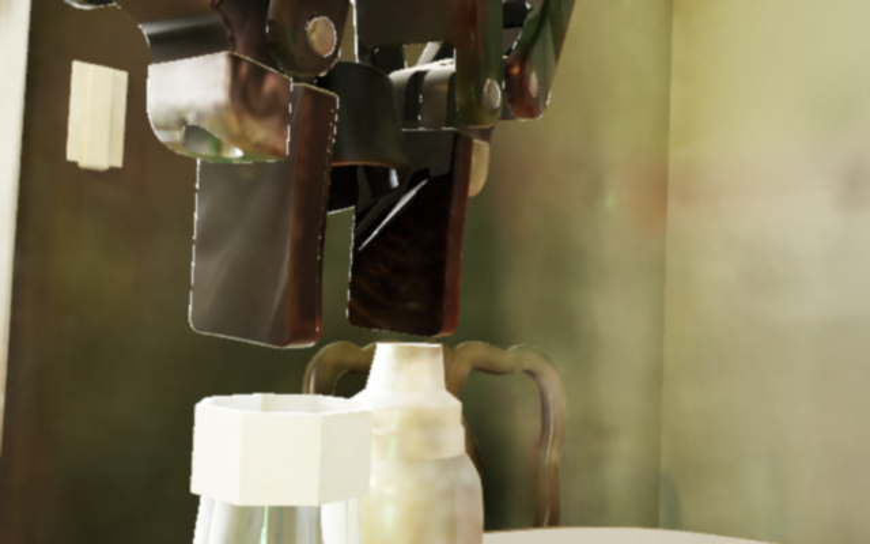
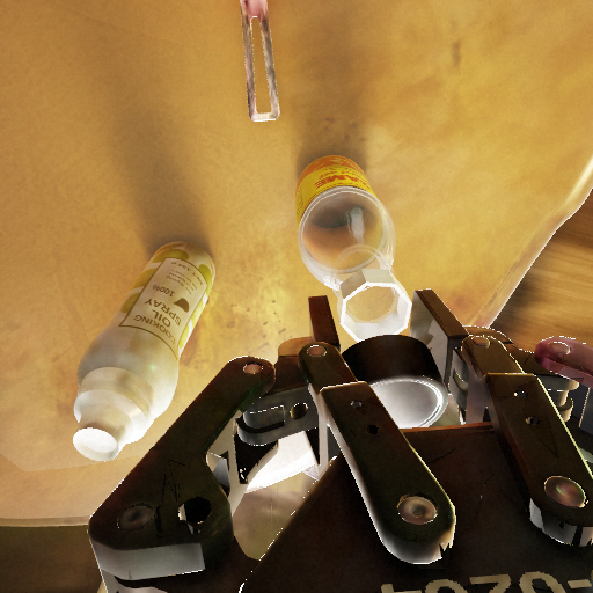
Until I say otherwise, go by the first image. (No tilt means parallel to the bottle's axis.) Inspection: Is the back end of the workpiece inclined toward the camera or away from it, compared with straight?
The back end is inclined 7° away from the camera.
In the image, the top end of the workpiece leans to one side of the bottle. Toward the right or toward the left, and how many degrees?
Toward the left, 13°
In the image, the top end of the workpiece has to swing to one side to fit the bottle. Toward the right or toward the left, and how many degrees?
Toward the right, 13°
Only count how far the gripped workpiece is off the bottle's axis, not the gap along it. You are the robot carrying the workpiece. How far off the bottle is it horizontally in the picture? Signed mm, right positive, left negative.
+2 mm
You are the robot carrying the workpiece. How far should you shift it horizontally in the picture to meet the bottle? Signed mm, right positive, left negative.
-2 mm
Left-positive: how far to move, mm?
2 mm
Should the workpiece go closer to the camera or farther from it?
Closer
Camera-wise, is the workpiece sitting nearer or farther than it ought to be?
farther
